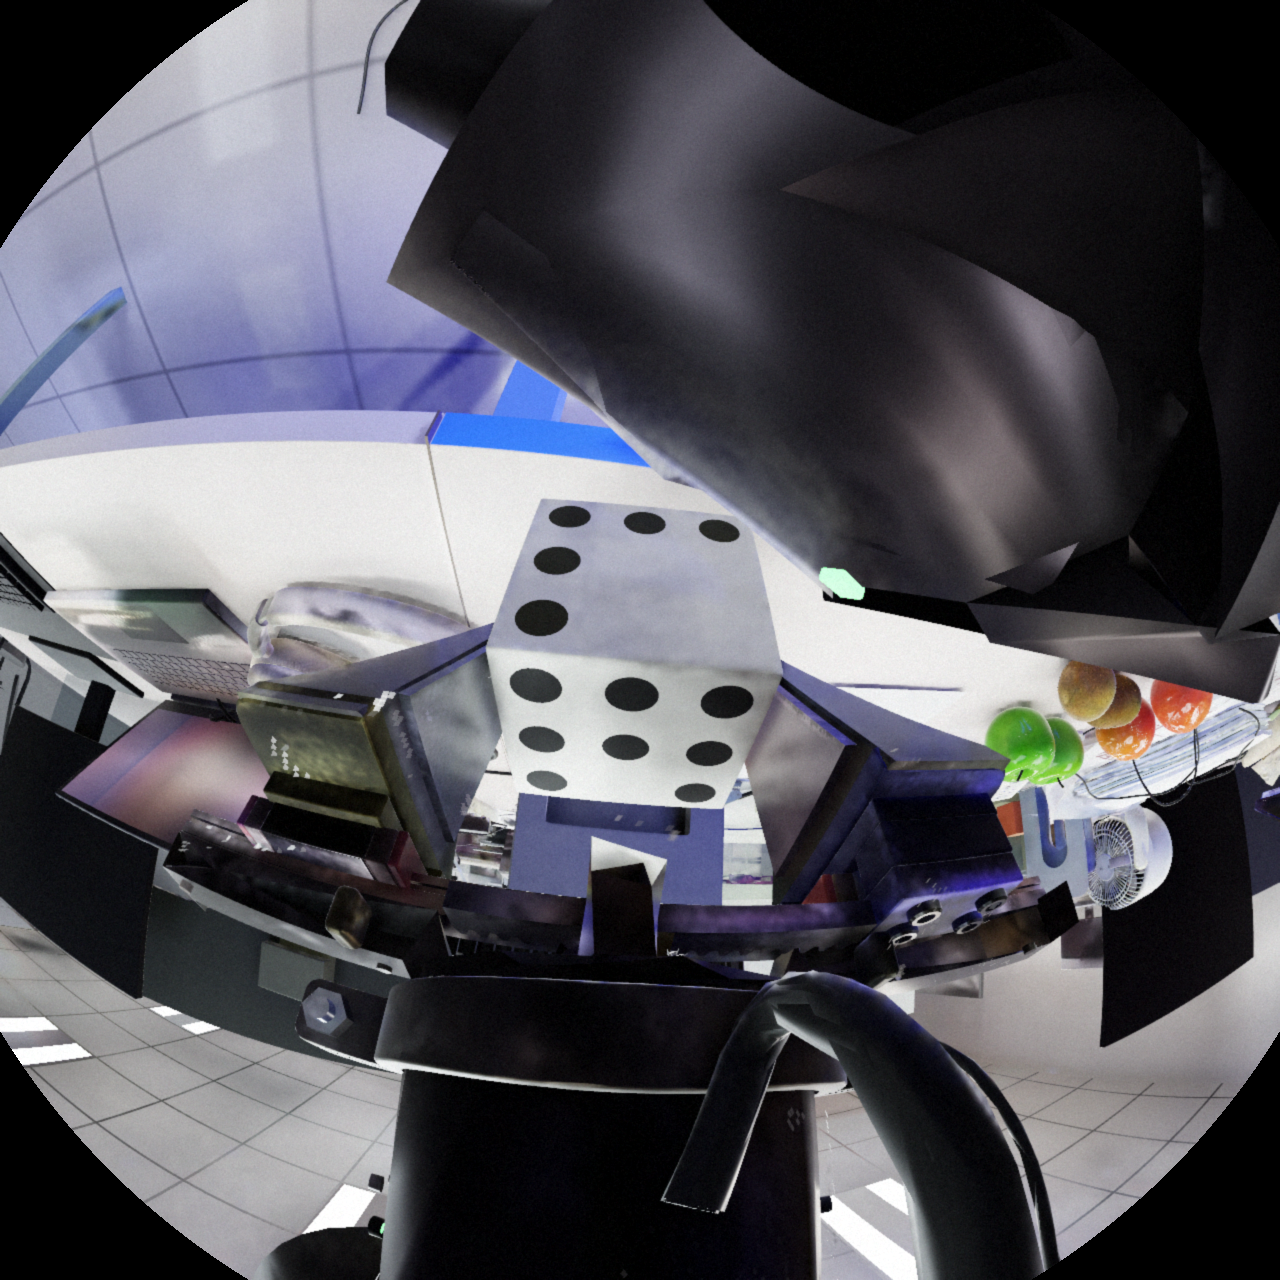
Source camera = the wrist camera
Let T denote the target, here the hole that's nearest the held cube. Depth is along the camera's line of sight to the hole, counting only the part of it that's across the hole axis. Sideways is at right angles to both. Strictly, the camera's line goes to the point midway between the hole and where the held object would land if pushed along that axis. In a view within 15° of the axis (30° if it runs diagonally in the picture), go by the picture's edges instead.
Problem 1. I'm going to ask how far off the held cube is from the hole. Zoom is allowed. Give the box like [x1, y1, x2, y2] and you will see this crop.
[280, 380, 800, 900]
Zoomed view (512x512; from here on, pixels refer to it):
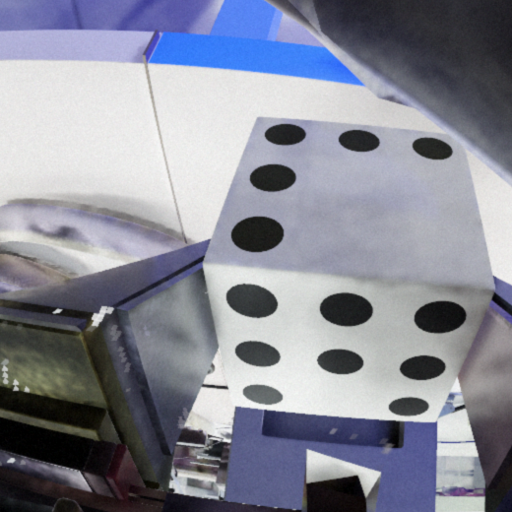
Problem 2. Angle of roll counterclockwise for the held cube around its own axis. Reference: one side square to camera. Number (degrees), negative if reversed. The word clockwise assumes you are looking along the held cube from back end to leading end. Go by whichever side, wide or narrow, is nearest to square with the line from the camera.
+1
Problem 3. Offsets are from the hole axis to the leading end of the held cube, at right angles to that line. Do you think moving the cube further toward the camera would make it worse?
Yes
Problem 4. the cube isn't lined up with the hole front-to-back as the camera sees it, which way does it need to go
back, away from the camera
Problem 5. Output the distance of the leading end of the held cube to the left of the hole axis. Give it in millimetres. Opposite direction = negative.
+5.0
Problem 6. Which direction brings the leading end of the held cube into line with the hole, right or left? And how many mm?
5.0 mm right
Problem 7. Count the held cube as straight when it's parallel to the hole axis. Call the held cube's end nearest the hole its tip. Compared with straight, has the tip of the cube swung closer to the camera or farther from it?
closer
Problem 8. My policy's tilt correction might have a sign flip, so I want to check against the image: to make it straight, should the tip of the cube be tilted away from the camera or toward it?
The tip should be tilted away from the camera.
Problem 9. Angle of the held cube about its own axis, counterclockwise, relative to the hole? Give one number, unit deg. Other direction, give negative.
-1
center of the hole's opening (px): (338, 374)
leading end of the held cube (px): (340, 335)
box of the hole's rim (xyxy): [260, 302, 407, 448]
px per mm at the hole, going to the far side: 2.1
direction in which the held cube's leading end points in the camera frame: [-0.08, 0.71, 0.70]
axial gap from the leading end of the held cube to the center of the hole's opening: 76.3 mm
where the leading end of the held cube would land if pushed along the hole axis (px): (318, 391)
